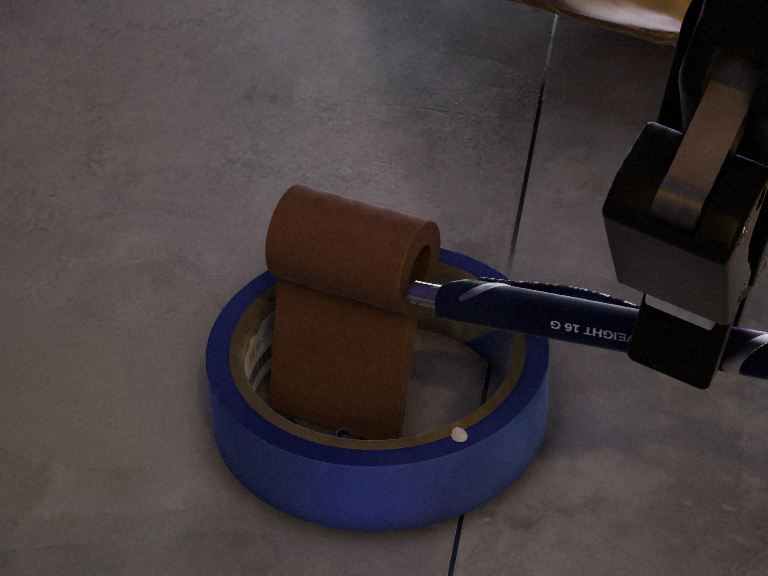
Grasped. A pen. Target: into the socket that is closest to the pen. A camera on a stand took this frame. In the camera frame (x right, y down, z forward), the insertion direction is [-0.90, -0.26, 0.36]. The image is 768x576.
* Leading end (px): (409, 291)
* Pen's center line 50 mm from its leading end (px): (585, 323)
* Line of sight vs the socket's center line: 70°
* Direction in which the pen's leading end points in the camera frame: [-0.88, -0.16, 0.45]
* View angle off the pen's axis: 64°
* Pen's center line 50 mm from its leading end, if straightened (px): (586, 342)
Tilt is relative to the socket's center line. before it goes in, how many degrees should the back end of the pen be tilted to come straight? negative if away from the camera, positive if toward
-6°
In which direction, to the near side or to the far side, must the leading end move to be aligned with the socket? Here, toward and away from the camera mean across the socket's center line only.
Far side
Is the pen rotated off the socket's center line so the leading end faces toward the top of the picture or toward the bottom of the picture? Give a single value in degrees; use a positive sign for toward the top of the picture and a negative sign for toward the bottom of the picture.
-5
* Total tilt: 8°
